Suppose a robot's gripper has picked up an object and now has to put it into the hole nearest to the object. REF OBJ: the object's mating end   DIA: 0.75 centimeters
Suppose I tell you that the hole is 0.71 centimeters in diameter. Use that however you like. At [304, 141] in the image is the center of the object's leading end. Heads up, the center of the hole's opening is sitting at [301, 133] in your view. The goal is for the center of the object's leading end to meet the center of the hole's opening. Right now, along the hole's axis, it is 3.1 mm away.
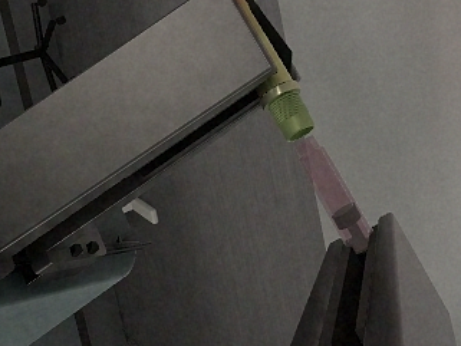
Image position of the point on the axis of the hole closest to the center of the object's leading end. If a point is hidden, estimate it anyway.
[307, 144]

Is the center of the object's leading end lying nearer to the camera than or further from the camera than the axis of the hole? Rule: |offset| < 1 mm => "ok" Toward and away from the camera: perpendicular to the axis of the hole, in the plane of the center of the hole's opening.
nearer

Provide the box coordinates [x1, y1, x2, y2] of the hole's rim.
[289, 126, 313, 141]

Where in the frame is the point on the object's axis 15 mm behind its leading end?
[334, 193]

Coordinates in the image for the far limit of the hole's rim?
[303, 136]

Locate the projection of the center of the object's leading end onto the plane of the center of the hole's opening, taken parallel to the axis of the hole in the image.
[298, 130]

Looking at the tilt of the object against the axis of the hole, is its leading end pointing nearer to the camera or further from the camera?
nearer

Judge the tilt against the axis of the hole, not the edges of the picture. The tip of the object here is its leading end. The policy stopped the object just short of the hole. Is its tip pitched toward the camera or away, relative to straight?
Its tip is pitched toward the camera.
